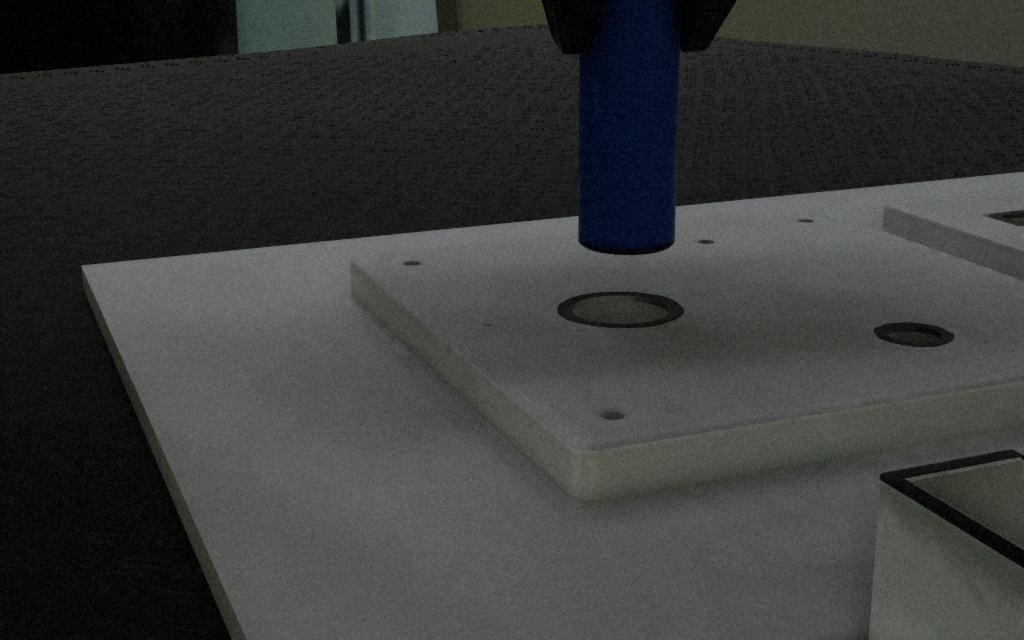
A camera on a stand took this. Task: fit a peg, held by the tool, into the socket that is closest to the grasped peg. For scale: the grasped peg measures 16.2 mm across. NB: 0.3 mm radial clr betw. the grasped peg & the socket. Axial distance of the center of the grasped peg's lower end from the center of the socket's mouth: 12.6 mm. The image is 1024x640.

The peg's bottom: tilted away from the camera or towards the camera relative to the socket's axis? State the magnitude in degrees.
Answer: 1° away
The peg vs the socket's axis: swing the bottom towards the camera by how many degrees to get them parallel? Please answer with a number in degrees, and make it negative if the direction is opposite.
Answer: 1
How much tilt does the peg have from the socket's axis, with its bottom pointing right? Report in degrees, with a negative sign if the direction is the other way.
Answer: 0
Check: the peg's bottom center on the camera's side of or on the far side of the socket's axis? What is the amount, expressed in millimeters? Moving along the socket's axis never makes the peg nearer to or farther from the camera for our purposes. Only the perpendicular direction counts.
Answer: 3.0 mm to the camera's side
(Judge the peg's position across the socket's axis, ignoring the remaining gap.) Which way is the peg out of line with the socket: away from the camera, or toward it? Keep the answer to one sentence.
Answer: It is out of line toward the camera.
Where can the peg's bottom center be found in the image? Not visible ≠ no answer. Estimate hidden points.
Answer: (626, 243)
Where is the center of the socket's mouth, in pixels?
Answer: (620, 309)
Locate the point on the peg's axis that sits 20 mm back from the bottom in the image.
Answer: (628, 125)
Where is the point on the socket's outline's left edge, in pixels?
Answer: (570, 308)
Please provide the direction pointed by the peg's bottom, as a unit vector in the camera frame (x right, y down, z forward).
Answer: [0.01, 0.95, 0.31]
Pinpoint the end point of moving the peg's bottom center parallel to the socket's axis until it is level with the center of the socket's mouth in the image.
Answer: (625, 314)
